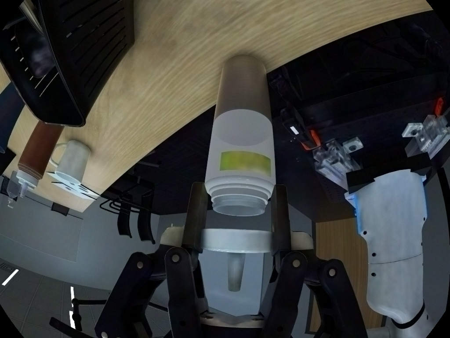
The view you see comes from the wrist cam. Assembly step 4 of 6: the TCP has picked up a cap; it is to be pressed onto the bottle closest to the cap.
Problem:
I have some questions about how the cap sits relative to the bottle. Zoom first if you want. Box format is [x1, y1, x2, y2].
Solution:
[110, 170, 270, 330]
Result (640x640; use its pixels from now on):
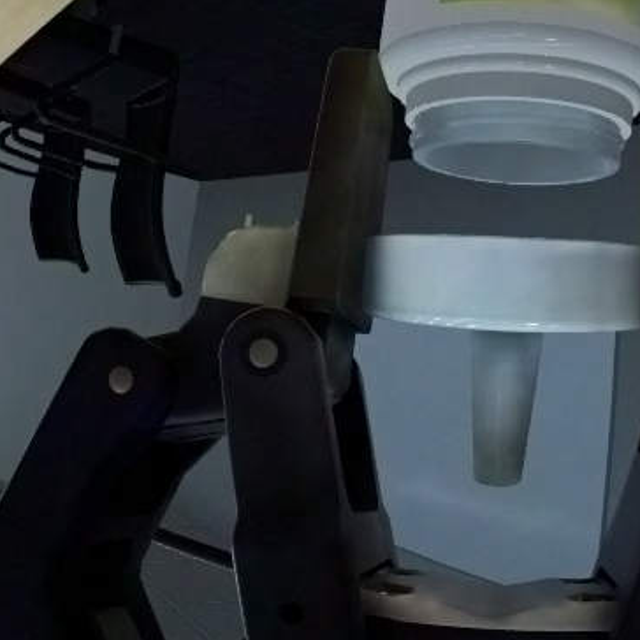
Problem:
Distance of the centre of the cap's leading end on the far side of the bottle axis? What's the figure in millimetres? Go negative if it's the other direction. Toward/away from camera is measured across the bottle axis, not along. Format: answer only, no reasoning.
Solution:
-15.0
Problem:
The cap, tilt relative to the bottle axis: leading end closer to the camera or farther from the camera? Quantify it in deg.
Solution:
closer, 2 degrees
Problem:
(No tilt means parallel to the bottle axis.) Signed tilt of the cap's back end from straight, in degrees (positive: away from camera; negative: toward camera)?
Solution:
+2°
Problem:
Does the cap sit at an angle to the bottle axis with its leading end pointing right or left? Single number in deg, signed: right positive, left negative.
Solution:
-1
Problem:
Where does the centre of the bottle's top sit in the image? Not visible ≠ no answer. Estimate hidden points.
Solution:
(515, 166)
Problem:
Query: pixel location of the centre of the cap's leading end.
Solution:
(511, 247)
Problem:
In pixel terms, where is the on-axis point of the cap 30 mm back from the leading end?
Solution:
(498, 458)
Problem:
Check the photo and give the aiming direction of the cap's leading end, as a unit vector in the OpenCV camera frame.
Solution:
[0.06, -0.92, 0.40]
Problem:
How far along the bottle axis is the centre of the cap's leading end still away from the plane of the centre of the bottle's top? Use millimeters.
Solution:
15.0 mm
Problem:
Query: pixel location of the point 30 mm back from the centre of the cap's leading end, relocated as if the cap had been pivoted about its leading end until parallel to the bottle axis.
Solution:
(495, 459)
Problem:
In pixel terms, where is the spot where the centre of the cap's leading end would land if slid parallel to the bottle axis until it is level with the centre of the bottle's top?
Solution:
(517, 144)
